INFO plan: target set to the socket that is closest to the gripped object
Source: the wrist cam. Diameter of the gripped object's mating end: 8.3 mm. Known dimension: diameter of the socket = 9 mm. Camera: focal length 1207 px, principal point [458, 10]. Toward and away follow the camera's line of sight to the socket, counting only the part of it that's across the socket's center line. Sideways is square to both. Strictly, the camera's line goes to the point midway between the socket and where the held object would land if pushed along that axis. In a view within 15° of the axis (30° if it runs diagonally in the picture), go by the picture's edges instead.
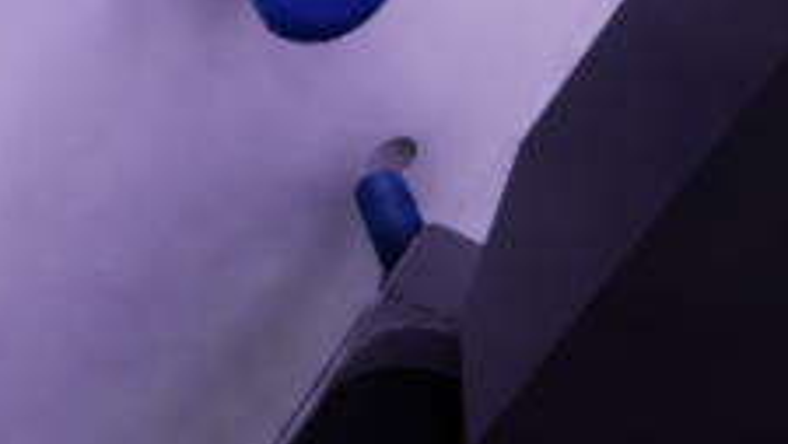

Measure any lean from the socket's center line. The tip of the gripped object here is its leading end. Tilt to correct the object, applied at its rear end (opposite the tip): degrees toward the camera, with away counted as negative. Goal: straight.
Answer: -8°

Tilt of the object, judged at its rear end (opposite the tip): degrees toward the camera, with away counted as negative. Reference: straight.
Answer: 8°

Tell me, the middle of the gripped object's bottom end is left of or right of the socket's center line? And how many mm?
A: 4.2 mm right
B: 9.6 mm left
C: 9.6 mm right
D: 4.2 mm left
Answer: D

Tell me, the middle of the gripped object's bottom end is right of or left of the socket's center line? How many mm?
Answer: left, 4.2 mm

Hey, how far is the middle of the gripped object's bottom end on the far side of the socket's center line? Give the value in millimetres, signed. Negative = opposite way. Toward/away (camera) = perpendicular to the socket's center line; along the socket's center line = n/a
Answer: -5.1

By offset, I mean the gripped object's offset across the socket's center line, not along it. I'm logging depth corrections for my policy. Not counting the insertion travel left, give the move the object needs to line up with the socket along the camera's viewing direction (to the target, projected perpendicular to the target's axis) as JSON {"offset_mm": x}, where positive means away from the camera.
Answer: {"offset_mm": 5.1}
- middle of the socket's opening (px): [392, 159]
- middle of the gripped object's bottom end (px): [380, 188]
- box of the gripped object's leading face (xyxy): [354, 168, 405, 208]
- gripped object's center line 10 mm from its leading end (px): [399, 233]
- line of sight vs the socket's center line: 52 deg
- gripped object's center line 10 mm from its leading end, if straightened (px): [411, 232]
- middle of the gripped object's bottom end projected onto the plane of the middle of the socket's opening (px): [359, 159]
